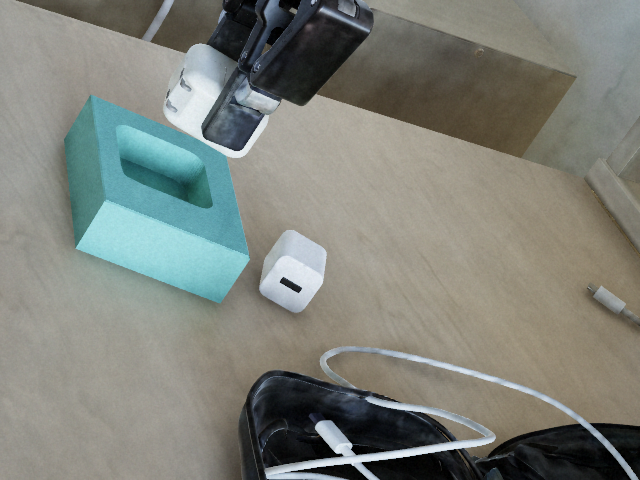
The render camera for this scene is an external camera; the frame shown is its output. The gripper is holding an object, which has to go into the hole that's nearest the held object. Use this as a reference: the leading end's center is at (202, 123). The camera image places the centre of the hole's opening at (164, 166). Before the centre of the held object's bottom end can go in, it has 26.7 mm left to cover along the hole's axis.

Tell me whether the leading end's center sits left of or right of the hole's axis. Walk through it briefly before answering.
Leading end at (202, 123), hole at (164, 166)
Gap along the axis ≈ 26.7 mm
Pushed straight in, it lands at (175, 166)
Its miss has a component of 9.8 px right
Scale that way ≈ 2.11 px/mm
Offset = 9.8 / 2.11 = 4.6 mm
=> Right
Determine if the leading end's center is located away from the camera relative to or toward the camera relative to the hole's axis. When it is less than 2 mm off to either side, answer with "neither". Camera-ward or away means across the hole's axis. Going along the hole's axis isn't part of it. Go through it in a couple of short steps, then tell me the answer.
Leading end at (202, 123), hole at (164, 166)
Gap along the axis ≈ 26.7 mm
Pushed straight in, it lands at (175, 166)
Its miss has a component of 5.2 px away from the camera
Scale that way ≈ 0.91 px/mm
Offset = 5.2 / 0.91 = 5.7 mm
=> Away
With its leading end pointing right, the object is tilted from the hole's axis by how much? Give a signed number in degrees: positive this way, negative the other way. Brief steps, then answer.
Leading end at (202, 123)
10 mm back along its center line: (213, 107)
If it were straight, that would be at (212, 107)
The difference has a component of 0.8 px right
At about 2.14 px/mm, that's 0.8 / 2.14 = 0.4 mm
Its tail end leans asin(0.4 / 10) = 2° that way, so its leading end points left
=> -2
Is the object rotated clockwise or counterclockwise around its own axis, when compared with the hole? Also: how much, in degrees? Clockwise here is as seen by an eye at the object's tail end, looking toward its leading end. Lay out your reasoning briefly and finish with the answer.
Across its leading end, its midline runs from (165, 102) to (238, 145)
Matched to the hole, that would run from (165, 106) to (238, 140)
So it's rolled about 13° clockwise
=> 13° clockwise
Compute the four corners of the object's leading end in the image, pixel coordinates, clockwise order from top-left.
(170, 84), (241, 126), (235, 164), (161, 120)
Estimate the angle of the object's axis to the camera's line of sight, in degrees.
66
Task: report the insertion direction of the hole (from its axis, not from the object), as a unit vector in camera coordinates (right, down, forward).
[-0.51, 0.75, 0.43]
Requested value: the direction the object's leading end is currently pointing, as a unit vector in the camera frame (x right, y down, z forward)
[-0.54, 0.73, 0.42]
